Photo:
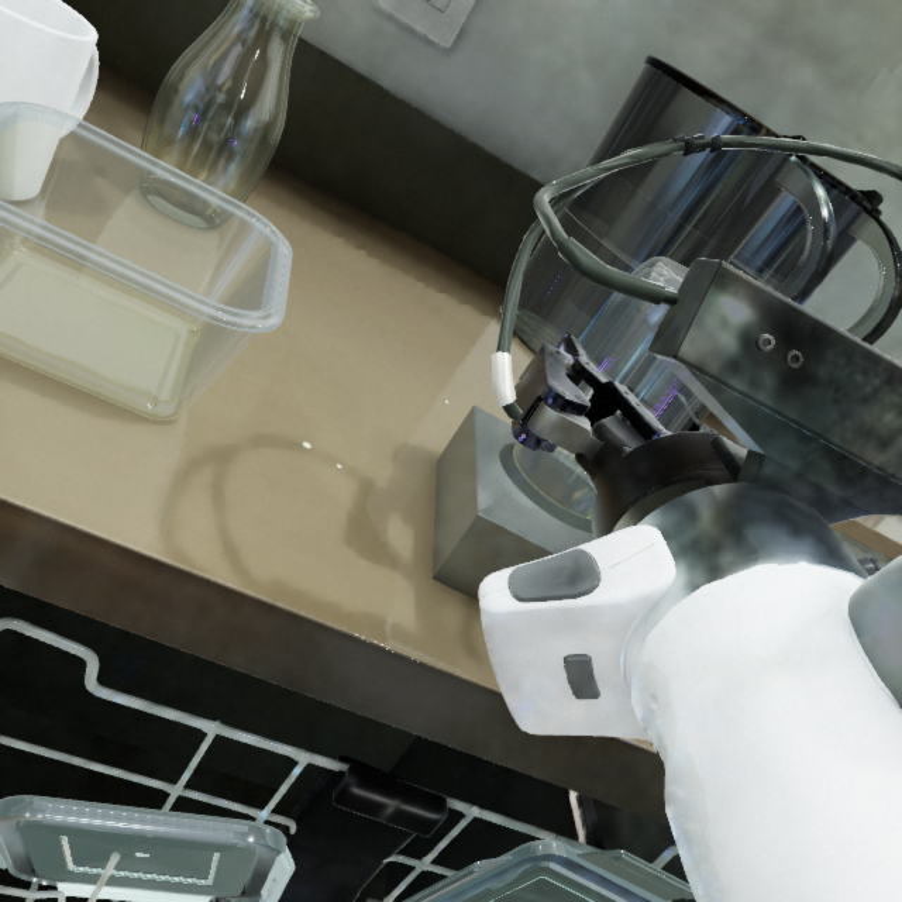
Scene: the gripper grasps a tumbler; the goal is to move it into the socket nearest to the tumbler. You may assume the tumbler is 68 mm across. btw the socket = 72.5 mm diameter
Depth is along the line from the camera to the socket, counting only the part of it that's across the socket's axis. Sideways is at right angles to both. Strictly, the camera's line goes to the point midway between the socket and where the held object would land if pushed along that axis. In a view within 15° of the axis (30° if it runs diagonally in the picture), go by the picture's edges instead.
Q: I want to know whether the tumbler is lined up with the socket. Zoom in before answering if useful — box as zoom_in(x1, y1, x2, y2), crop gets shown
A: zoom_in(440, 340, 690, 590)
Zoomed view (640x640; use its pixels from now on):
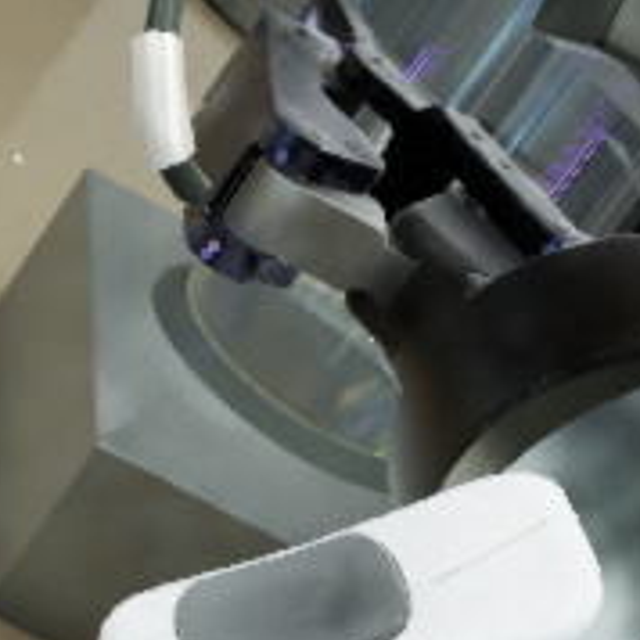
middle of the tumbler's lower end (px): [311, 361]
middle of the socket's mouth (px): [297, 375]
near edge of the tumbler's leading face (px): [276, 408]
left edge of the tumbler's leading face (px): [191, 273]
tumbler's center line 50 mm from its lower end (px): [446, 176]
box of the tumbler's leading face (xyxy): [185, 266, 437, 463]
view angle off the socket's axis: 68.3°
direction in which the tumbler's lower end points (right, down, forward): [-0.50, 0.76, 0.41]
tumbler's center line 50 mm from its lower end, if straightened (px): [448, 177]
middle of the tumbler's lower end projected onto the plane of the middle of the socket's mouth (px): [305, 369]

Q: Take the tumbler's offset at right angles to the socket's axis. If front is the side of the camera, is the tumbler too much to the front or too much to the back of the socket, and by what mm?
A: Too much to the back, 5.5 mm.
